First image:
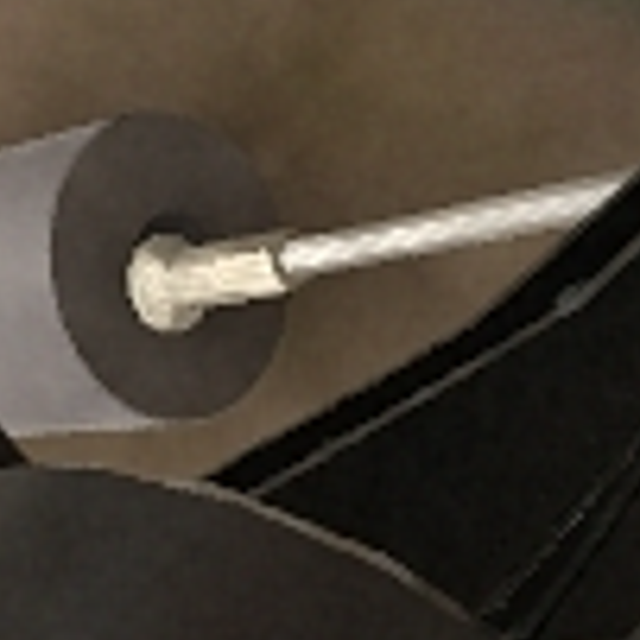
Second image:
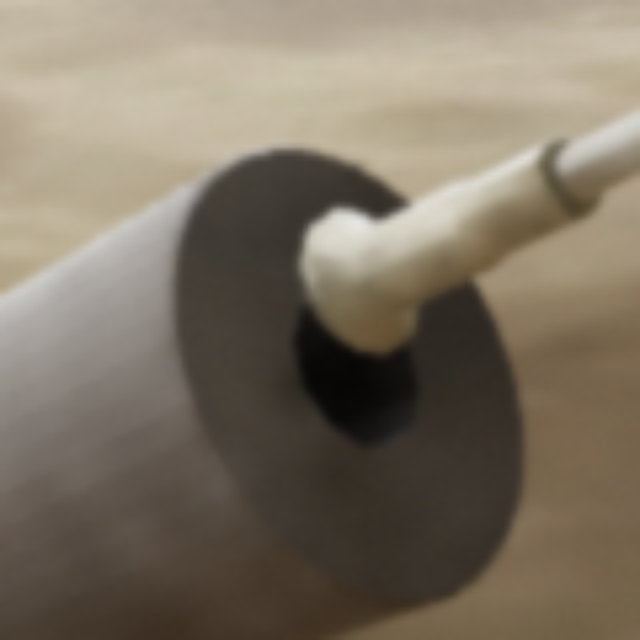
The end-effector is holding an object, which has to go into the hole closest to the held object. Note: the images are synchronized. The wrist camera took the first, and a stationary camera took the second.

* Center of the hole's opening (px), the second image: (357, 367)
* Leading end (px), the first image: (155, 285)
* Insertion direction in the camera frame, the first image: [-0.65, 0.19, 0.74]
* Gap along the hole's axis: 1.7 mm
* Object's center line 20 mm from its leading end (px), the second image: (595, 164)
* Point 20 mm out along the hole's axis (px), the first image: (323, 238)
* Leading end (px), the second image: (338, 293)
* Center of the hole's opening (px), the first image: (176, 265)
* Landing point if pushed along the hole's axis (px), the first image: (144, 287)
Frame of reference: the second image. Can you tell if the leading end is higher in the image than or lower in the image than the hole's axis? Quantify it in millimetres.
Higher, 4.6 mm
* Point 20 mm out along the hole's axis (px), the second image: (610, 247)
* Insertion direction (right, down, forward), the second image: [-0.57, 0.36, 0.74]
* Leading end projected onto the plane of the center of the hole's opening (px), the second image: (318, 303)
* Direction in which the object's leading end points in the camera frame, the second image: [-0.58, 0.36, 0.73]
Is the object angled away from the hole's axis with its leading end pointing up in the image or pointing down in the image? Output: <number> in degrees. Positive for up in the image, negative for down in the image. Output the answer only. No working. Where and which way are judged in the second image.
0
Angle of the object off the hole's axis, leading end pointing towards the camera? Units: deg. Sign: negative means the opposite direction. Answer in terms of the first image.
0
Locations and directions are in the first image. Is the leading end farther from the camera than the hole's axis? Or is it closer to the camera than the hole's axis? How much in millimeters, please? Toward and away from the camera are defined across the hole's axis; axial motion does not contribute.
Closer, 4.4 mm
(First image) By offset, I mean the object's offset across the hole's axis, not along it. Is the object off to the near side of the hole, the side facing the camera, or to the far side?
near
